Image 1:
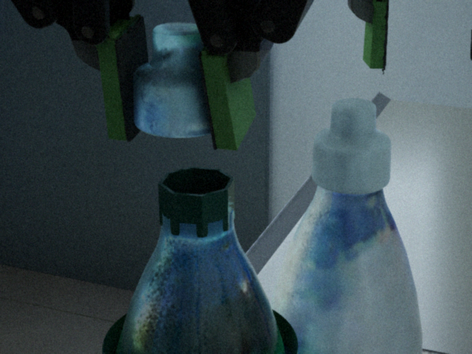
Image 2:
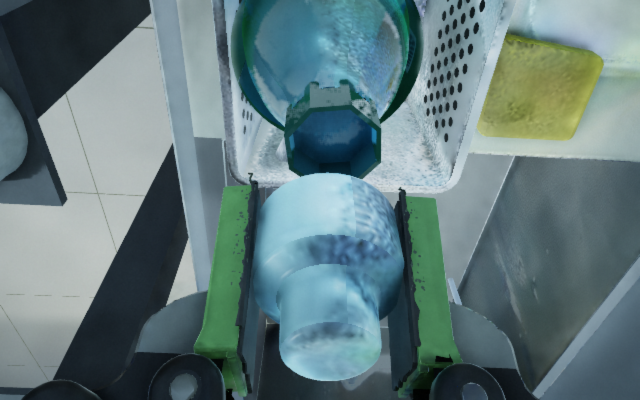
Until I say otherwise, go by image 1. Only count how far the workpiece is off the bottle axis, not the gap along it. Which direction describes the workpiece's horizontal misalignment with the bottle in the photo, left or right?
Left
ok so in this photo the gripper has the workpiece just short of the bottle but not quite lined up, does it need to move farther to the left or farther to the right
farther to the right
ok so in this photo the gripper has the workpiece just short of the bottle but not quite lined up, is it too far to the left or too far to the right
too far to the left
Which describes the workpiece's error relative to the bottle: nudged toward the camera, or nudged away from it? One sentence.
It's nudged toward the camera.
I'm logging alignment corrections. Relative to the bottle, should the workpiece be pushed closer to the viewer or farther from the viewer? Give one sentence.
It should be pushed farther from the viewer.
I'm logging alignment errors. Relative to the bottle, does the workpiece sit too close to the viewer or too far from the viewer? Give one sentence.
It sits too close to the viewer.
